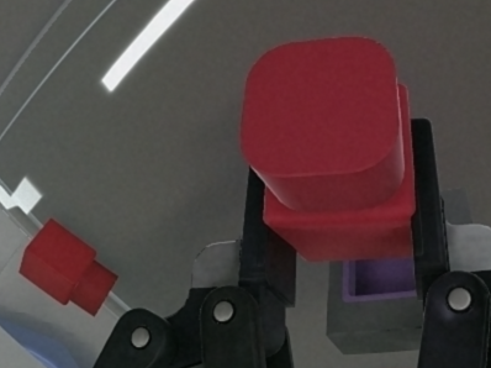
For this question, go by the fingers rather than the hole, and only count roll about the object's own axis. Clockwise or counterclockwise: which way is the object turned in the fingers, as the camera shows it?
clockwise
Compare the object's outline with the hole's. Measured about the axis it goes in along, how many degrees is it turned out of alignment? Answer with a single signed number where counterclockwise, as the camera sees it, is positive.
-2 degrees
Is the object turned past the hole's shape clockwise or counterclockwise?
clockwise
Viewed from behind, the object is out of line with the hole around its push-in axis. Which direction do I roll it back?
Counterclockwise
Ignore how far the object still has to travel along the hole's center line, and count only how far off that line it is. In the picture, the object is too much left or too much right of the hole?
Too much left
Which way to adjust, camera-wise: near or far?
Far.
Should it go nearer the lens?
No
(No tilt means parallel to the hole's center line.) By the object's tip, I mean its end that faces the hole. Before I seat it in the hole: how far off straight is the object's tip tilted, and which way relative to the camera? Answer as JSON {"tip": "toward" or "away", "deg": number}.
{"tip": "away", "deg": 16}
